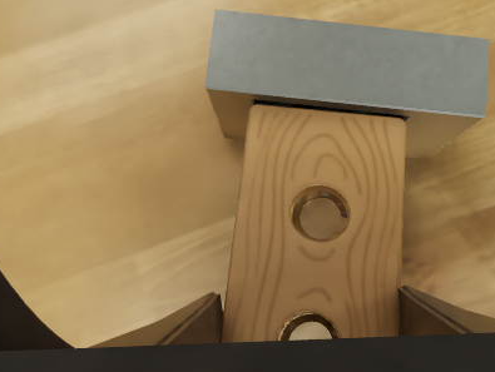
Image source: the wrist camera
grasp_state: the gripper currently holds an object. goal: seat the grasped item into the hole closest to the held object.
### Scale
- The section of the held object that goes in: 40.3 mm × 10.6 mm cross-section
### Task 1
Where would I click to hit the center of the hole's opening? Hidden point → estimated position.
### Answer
[329, 112]
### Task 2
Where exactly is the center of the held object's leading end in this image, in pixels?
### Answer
[327, 113]
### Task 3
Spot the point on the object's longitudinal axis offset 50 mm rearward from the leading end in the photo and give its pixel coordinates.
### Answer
[310, 309]
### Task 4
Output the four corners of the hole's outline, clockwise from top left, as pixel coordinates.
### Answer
[252, 99], [410, 115], [401, 125], [253, 109]
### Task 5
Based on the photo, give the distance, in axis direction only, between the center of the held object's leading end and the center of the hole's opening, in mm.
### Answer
0.9 mm
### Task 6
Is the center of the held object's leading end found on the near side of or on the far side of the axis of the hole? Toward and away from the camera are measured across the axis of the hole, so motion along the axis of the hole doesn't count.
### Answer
near side
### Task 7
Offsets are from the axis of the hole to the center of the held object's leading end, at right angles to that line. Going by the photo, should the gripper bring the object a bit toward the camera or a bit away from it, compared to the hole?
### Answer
A bit away from the camera, 2.3 mm.
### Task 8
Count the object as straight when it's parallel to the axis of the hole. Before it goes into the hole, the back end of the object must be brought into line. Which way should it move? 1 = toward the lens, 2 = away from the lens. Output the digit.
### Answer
2
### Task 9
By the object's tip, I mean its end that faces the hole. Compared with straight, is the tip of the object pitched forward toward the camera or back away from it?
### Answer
The tip is pitched back away from the camera.
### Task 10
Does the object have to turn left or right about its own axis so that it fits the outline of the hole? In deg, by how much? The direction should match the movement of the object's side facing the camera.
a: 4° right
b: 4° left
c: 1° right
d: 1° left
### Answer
a
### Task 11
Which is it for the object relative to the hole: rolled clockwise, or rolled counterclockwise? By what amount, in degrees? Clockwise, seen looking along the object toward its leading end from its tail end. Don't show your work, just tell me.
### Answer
counterclockwise, 4°
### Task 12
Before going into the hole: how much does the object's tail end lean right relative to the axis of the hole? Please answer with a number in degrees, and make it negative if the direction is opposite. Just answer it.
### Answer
0
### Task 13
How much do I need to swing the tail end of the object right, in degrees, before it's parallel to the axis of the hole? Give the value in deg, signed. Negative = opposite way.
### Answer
0
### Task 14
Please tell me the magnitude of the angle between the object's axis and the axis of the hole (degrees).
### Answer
7°
